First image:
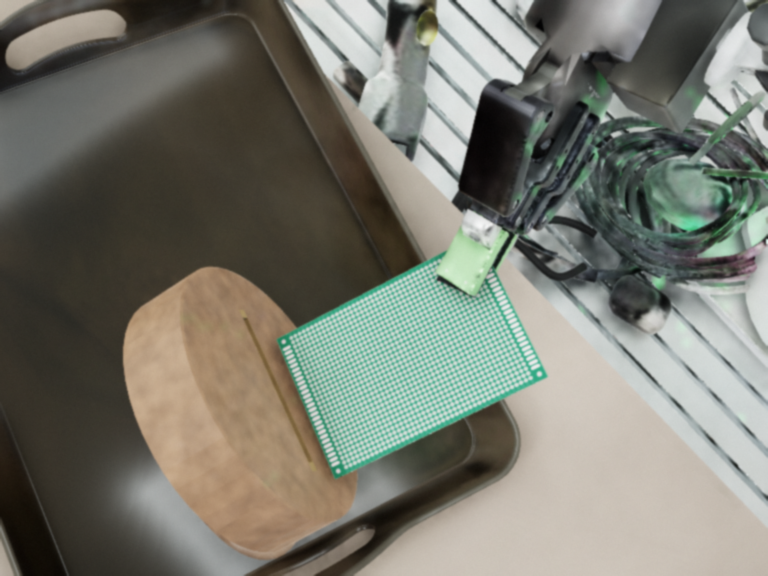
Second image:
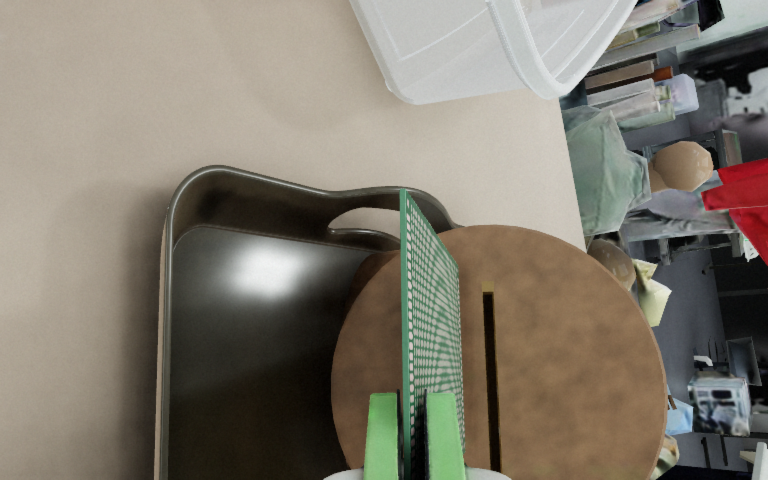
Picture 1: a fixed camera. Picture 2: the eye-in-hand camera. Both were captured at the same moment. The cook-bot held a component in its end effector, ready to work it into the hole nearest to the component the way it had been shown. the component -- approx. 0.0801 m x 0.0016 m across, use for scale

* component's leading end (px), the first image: (305, 407)
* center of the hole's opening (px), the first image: (277, 388)
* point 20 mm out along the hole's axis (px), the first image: (308, 369)
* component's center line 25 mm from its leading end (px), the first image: (346, 387)
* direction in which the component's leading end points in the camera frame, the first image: [-0.87, 0.45, 0.18]
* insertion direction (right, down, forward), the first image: [-0.83, 0.50, 0.26]
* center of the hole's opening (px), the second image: (492, 386)
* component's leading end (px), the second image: (460, 355)
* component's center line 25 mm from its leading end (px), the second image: (453, 354)
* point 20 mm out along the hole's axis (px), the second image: (494, 390)
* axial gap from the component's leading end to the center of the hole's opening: 3.8 mm
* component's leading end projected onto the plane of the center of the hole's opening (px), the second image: (460, 355)
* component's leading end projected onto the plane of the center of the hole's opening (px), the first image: (299, 411)
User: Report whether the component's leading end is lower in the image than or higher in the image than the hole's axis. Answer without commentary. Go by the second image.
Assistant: higher
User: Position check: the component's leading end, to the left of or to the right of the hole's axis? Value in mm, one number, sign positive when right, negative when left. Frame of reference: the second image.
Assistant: -13.7
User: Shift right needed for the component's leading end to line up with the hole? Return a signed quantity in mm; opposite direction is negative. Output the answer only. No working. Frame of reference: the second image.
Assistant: 13.7
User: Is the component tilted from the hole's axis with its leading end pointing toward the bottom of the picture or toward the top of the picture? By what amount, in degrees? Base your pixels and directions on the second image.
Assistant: 2° down
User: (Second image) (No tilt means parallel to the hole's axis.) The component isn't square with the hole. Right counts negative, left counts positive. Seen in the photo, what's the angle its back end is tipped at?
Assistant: 5°
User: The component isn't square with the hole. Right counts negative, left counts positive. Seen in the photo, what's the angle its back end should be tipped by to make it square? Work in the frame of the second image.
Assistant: -5°
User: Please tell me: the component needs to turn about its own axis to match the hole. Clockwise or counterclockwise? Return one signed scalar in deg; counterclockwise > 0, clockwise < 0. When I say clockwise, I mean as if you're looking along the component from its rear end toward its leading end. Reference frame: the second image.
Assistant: 0
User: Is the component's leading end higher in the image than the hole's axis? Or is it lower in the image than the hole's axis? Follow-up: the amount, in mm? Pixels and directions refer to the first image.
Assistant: 16.1 mm lower
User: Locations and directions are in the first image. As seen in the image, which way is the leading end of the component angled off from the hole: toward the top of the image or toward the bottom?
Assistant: top
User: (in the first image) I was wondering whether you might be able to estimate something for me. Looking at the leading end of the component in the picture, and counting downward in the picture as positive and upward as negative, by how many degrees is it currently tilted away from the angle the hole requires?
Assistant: -3°
